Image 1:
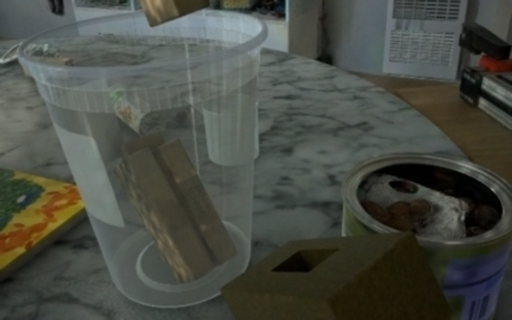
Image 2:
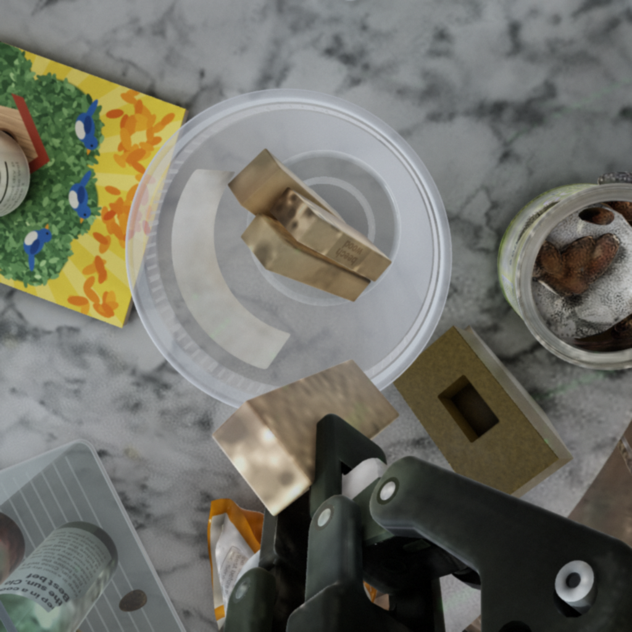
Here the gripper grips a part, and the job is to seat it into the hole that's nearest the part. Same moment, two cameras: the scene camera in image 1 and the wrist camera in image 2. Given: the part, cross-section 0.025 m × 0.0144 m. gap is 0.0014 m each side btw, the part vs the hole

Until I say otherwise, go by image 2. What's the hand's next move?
Tilt the part's back end 13° up in the image and 11° away from the camera, pivoting on its leading end. Shift the part 3 mm up in the image. Then push it straight in.
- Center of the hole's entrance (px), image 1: (303, 260)
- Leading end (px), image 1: (179, 17)
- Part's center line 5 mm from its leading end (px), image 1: (174, 4)
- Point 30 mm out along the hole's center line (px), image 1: (269, 192)
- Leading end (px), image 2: (361, 399)
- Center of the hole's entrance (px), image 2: (467, 408)
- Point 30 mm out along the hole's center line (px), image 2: (443, 404)
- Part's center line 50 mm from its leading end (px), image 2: (300, 434)
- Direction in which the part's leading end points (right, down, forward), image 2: [0.39, -0.08, 0.92]
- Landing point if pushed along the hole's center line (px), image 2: (467, 413)
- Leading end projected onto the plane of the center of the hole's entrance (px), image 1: (303, 262)
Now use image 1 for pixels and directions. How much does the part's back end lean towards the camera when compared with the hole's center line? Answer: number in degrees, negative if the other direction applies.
16
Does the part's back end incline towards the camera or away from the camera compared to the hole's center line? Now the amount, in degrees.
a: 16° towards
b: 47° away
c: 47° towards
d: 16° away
a
